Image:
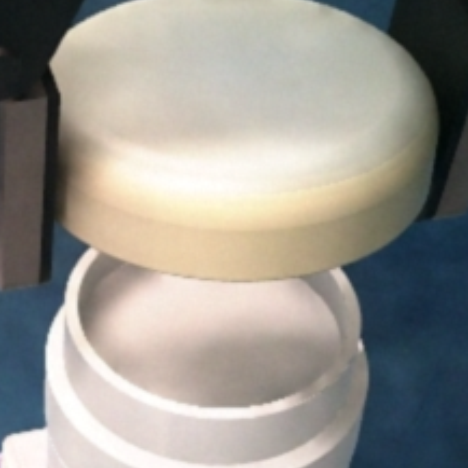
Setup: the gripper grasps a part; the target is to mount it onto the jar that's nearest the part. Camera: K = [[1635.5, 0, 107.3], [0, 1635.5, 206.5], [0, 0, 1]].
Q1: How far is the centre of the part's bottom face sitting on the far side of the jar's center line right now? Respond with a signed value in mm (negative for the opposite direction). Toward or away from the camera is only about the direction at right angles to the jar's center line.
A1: +0.2
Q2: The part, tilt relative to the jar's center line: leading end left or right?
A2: right
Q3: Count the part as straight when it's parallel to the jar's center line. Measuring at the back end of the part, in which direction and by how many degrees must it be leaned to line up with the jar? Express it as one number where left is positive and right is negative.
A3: -3°
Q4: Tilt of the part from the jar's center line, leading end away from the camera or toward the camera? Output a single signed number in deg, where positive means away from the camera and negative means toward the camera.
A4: -6
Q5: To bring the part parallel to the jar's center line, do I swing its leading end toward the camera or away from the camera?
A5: away
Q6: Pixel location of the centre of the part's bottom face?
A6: (227, 160)
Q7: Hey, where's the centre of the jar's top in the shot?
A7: (213, 306)
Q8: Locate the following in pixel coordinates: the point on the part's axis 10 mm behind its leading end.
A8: (230, 98)
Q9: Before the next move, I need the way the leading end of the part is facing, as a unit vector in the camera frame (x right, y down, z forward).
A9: [0.00, 0.82, 0.58]
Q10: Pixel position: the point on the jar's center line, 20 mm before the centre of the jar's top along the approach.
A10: (224, 204)
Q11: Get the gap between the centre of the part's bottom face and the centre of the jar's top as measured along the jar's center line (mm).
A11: 27.8
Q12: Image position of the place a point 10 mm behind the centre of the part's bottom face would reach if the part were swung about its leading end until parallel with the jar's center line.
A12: (233, 103)
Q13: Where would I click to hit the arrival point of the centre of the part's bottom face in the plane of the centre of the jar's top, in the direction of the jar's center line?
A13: (210, 304)
